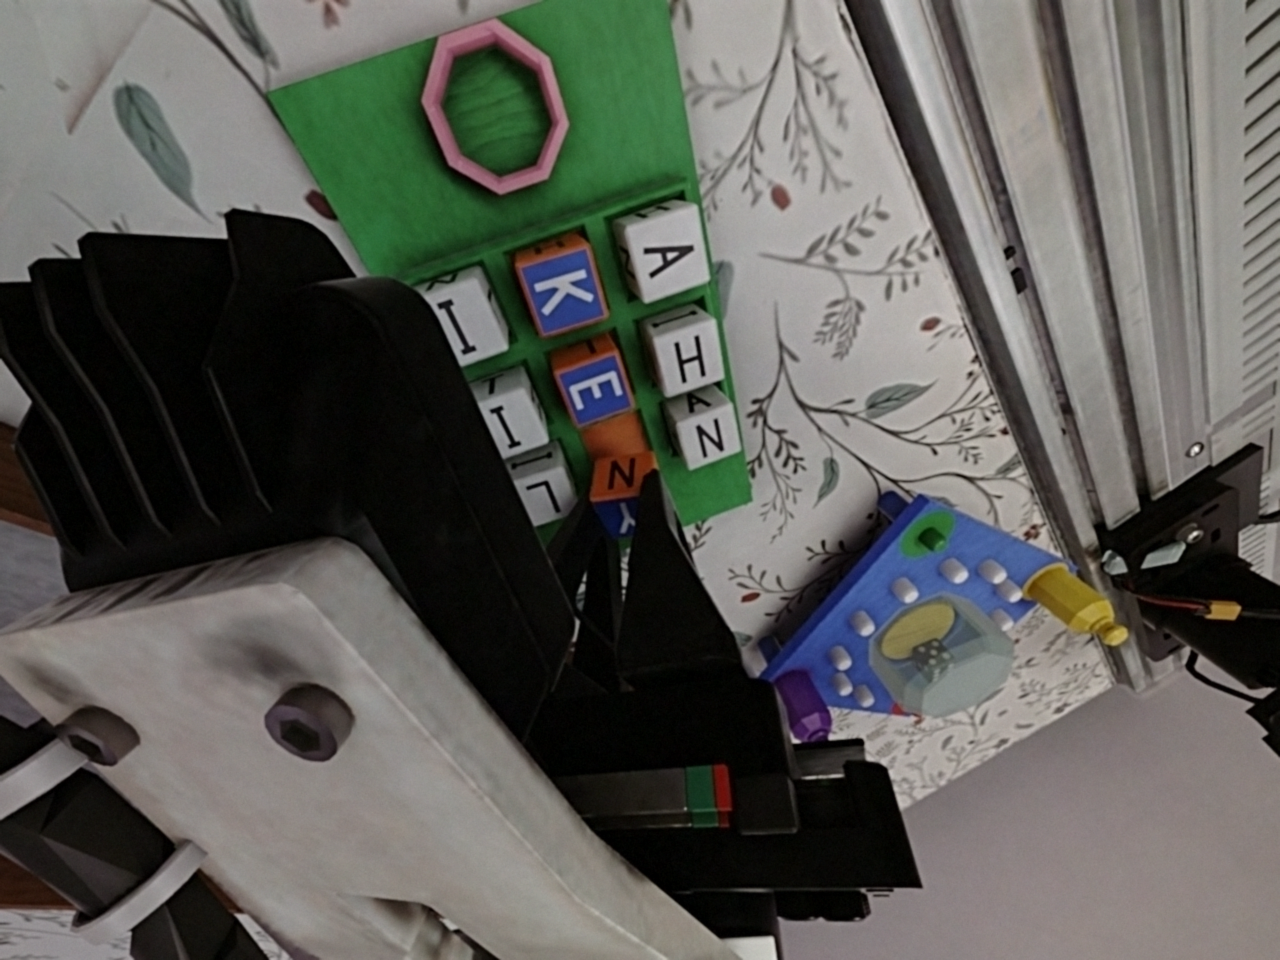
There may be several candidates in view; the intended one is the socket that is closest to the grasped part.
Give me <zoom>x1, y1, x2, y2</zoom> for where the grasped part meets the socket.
<zoom>540, 350, 720, 530</zoom>
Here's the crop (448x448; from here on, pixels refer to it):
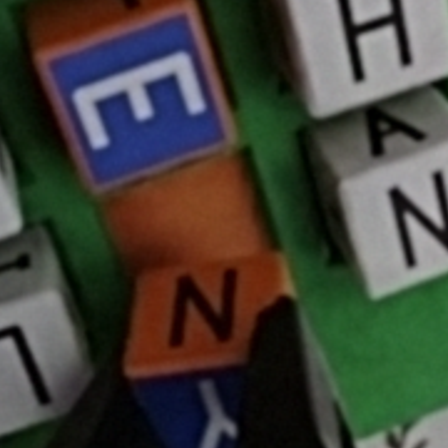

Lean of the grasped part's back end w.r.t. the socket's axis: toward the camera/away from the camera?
away

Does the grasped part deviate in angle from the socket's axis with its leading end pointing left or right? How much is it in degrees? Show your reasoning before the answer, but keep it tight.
Leading end at x=226, y=311
20 mm back along its center line: x=218, y=417
If it were straight, that would be at x=260, y=395
The difference has a component of 48.3 px left
At about 7.98 px/mm, that's 48.3 / 7.98 = 6.1 mm
Its back end leans asin(6.1 / 20) = 18° that way, so its leading end points right
Answer: 18 degrees right

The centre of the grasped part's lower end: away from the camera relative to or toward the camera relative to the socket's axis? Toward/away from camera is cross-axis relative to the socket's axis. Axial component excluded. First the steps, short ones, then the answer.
Leading end at x=226, y=311, socket at x=194, y=244
Gap along the axis ≈ 12.7 mm
Pushed straight in, it lands at x=208, y=266
Its miss has a component of 26.2 px away from the camera
Scale that way ≈ 5.87 px/mm
Offset = 26.2 / 5.87 = 4.5 mm
Answer: away

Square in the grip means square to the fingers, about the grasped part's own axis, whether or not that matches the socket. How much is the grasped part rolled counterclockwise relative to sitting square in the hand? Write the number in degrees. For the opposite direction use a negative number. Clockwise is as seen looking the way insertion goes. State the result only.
-8

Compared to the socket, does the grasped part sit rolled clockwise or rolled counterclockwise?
clockwise

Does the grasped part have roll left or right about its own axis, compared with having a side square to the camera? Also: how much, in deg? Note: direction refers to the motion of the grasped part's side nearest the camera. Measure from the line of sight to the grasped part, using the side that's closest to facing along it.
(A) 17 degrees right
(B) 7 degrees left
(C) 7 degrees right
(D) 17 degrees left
D

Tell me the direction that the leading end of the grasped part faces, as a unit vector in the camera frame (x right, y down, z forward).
[0.04, -0.68, 0.73]
